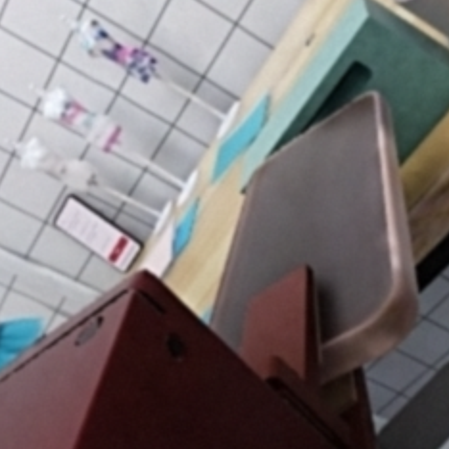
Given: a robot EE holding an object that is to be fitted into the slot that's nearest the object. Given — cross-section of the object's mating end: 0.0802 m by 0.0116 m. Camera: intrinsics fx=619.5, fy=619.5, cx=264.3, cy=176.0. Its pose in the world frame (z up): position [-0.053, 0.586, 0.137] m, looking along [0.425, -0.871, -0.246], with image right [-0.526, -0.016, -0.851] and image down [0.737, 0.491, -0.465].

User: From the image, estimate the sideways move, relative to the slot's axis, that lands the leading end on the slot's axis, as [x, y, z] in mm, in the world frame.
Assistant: [1.8, -0.1, -2.9]
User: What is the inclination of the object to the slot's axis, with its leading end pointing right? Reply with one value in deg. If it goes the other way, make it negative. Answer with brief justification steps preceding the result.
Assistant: Leading end at (317, 135)
50 mm back along its center line: (312, 183)
If it were straight, that would be at (321, 189)
The difference has a component of 8.0 px left
At about 2.3 px/mm, that's 8.0 / 2.3 = 3.5 mm
Its tail end leans asin(3.5 / 50) = 4° that way, so its leading end points right
Answer: 4
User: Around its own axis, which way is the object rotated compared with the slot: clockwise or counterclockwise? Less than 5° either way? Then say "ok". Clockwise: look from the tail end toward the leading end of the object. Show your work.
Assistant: Across its leading end, its midline runs from (268, 168) to (371, 99)
Matched to the slot, that would run from (282, 181) to (355, 84)
So it's rolled about 19° clockwise
Answer: Clockwise
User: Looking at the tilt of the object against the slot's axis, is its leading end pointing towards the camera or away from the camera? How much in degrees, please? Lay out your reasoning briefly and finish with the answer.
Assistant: Leading end at (317, 135)
50 mm back along its center line: (312, 183)
If it were straight, that would be at (321, 189)
The difference has a component of 6.0 px towards the camera
At about 1.92 px/mm, that's 6.0 / 1.92 = 3.1 mm
Its tail end leans asin(3.1 / 50) = 4° that way, so its leading end points away from the camera
Answer: Away, 4°
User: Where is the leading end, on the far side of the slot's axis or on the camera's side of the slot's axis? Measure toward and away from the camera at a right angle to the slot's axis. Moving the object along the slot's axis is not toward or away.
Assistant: Camera's side
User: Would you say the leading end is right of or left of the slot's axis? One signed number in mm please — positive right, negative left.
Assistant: -1.2
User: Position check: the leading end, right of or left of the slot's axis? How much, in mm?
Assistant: Left, 1.2 mm
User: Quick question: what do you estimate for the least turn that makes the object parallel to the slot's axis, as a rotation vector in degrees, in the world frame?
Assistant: [-5, 0, 0]
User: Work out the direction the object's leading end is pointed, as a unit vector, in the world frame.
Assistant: [-0.04, -0.99, -0.09]
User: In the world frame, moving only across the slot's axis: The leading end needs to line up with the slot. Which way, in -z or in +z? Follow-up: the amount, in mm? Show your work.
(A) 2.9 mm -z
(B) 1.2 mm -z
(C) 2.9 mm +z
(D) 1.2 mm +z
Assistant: Move right ≈ 1.2 mm, along [-0.61, 0.03, -0.79]
Move away from the camera ≈ 3.2 mm, along [0.79, -0.04, -0.61]
z: 1.2 × -0.79 + 3.2 × -0.61 = -2.9 mm
Answer: A
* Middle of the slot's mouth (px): (319, 126)
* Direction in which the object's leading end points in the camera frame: [0.12, -0.48, 0.87]
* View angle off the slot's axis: 27°
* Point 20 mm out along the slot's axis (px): (320, 144)
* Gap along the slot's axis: 15.7 mm
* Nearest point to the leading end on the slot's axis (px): (320, 140)
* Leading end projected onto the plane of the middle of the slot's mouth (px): (316, 121)
